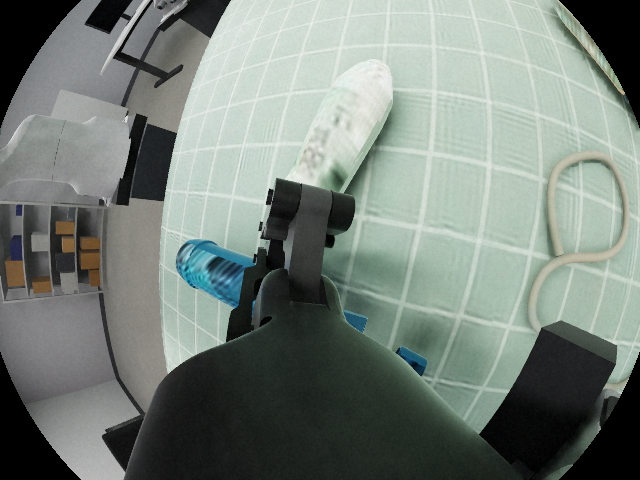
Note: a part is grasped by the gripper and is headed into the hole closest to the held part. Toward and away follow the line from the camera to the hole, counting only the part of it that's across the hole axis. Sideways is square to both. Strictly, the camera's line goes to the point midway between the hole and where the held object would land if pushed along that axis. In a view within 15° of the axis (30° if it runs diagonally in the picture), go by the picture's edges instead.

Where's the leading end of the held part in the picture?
[364, 328]
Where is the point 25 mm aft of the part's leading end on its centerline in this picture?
[326, 315]
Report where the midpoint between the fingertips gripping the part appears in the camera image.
[267, 287]
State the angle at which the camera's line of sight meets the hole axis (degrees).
82
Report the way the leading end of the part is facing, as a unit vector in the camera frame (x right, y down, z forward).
[0.91, 0.24, -0.33]
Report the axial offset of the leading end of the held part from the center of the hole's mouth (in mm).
25
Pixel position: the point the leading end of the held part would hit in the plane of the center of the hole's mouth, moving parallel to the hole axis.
[400, 346]
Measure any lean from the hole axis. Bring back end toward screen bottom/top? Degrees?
Toward screen top, 10°
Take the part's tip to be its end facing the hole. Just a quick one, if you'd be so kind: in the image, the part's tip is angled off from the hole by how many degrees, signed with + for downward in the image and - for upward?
-10°
